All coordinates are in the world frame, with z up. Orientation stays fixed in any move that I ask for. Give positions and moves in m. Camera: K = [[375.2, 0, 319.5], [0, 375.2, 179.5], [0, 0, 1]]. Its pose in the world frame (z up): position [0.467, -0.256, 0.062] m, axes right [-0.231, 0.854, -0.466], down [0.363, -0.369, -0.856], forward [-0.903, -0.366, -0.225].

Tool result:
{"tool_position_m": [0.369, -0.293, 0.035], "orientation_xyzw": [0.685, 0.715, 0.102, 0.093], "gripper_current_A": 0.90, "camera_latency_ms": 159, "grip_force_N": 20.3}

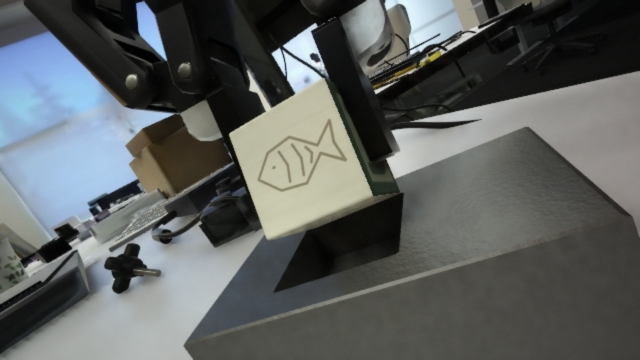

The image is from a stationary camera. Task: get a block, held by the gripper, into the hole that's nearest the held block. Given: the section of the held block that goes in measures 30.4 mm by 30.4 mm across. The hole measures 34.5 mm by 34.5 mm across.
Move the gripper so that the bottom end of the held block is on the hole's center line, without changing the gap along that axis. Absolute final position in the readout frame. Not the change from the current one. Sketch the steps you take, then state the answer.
Now at [0.369, -0.293, 0.035]
Move by [0.001, -0.002, 0.000]
x: 0.369 + 0.001 = 0.370
y: -0.293 - 0.002 = -0.295
z: 0.035 + 0.000 = 0.035
So: [0.370, -0.295, 0.035]
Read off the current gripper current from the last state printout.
0.90 A
